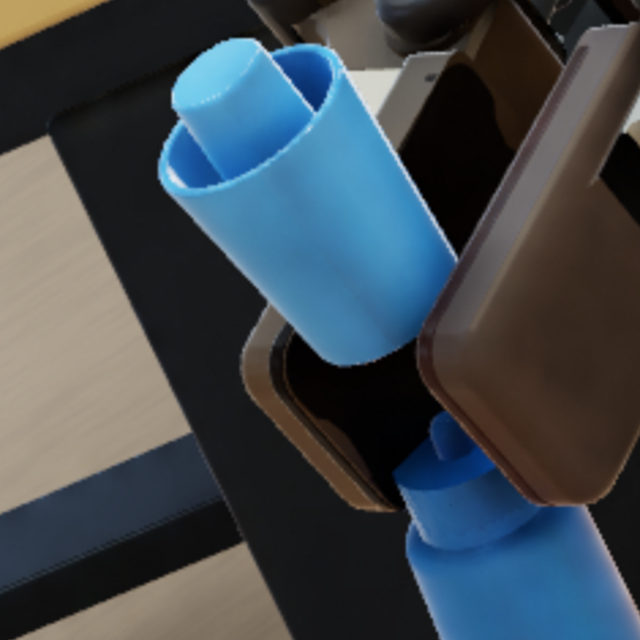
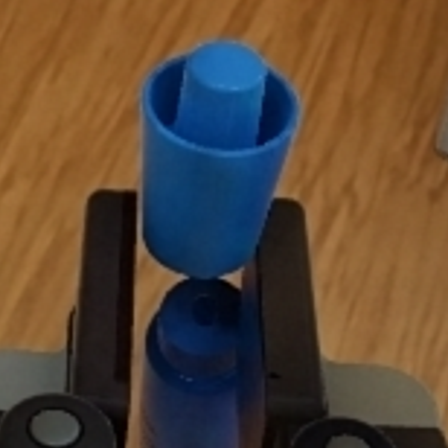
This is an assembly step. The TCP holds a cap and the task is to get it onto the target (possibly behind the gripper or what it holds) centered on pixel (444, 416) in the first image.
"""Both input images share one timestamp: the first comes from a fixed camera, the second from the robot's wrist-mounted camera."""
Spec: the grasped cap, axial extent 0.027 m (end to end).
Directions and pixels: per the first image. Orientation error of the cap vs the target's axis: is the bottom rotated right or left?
Right

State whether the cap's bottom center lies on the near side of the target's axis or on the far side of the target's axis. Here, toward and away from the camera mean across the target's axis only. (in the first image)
Near side

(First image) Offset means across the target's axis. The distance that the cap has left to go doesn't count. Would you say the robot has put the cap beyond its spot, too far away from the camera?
No

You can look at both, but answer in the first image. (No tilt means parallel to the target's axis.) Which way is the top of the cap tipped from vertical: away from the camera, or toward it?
toward

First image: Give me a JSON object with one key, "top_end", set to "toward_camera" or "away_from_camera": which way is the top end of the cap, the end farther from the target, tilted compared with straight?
{"top_end": "toward_camera"}
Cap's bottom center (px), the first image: [388, 306]
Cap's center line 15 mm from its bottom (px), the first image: [294, 179]
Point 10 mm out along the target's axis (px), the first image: [401, 321]
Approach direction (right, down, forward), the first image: [0.39, 0.81, 0.45]
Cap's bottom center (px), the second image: [199, 236]
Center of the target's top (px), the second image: [206, 302]
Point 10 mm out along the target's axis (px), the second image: [209, 263]
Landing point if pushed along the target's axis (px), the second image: [195, 288]
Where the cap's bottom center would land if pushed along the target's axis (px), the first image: [444, 430]

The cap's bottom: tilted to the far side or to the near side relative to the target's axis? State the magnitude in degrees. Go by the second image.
11° to the near side
